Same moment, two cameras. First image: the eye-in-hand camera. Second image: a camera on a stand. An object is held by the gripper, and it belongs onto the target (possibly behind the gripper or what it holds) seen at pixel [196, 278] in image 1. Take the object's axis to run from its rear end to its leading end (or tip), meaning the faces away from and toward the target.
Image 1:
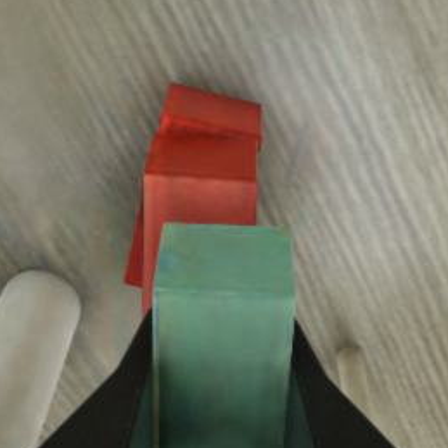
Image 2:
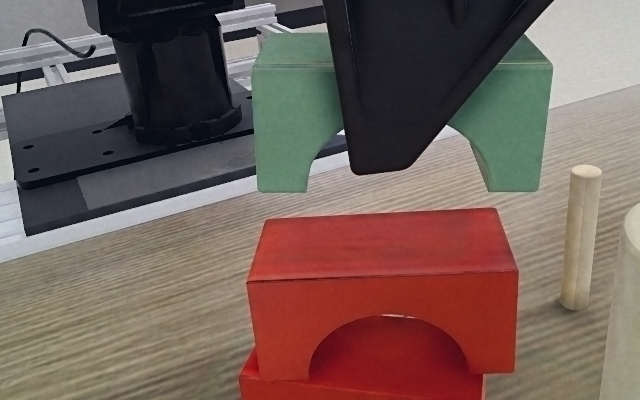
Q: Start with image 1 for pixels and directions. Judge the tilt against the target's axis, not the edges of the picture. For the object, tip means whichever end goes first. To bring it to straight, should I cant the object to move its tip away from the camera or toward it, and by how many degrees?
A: Tip away from the camera, 3°
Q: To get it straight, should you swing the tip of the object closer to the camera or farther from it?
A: farther
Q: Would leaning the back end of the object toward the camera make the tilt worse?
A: No
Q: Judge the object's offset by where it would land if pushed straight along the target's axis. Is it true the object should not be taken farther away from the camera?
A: Yes
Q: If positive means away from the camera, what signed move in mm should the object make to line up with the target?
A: -4 mm
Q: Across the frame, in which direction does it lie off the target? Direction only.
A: right
